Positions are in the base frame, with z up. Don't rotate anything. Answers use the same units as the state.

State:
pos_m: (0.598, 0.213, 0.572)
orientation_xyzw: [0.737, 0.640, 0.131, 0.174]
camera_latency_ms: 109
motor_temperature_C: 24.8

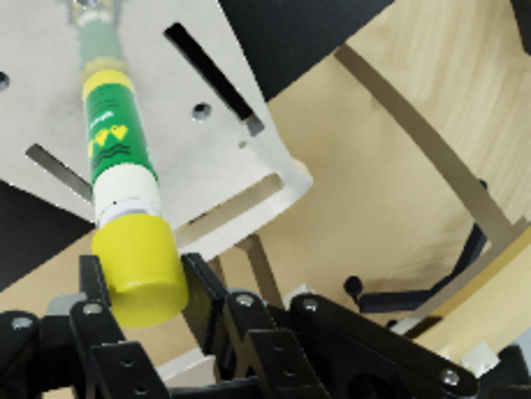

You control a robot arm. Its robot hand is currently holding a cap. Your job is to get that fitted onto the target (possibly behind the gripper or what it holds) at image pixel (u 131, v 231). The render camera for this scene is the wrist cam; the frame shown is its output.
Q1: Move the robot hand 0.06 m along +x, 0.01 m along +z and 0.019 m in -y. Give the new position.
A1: (0.658, 0.194, 0.582)

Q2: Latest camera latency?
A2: 109 ms
